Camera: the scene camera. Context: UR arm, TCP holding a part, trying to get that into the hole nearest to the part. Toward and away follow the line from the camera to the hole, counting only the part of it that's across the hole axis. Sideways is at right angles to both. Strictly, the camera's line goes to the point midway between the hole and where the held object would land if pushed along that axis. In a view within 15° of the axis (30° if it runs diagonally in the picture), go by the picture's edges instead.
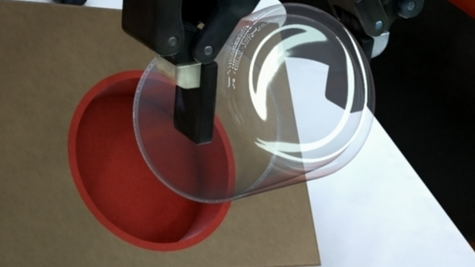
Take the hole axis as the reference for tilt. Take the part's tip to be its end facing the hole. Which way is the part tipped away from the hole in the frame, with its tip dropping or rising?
rising
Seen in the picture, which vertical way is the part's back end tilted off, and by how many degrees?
Down, 6.7°
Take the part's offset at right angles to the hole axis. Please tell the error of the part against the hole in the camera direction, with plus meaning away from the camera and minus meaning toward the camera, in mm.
+31.7 mm
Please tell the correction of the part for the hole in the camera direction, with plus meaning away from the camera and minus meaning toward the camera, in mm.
-31.7 mm
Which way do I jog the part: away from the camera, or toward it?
toward
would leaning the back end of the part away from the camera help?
yes
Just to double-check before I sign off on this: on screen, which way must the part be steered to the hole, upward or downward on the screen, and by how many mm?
Downward, 2.4 mm
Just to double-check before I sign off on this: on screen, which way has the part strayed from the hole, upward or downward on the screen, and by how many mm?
Upward, 2.4 mm
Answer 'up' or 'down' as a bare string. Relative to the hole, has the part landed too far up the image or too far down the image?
up
